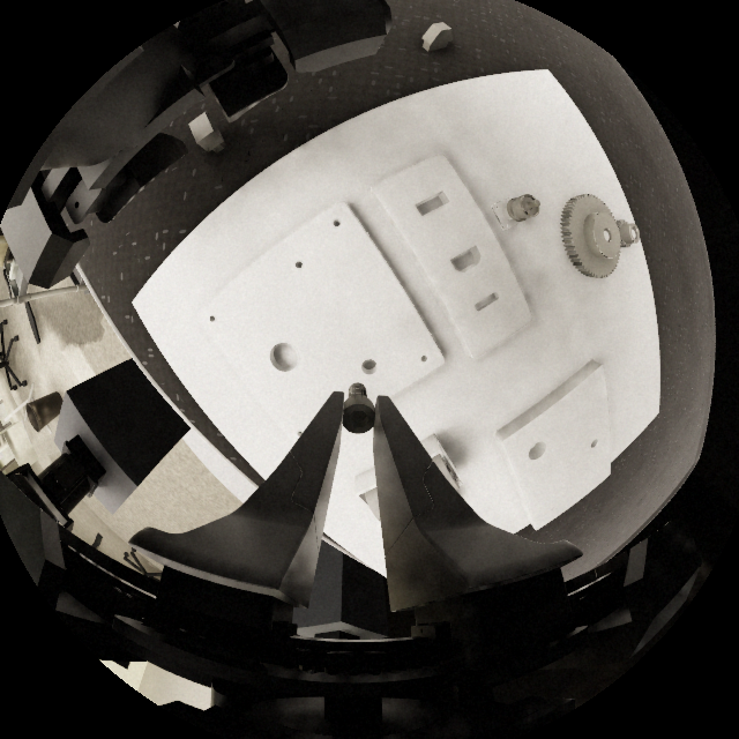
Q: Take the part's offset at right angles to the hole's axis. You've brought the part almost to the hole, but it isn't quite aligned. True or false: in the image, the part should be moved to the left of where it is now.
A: False

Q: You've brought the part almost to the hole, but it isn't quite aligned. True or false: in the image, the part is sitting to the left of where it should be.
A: True

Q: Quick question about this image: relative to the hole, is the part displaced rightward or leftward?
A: It's displaced leftward.
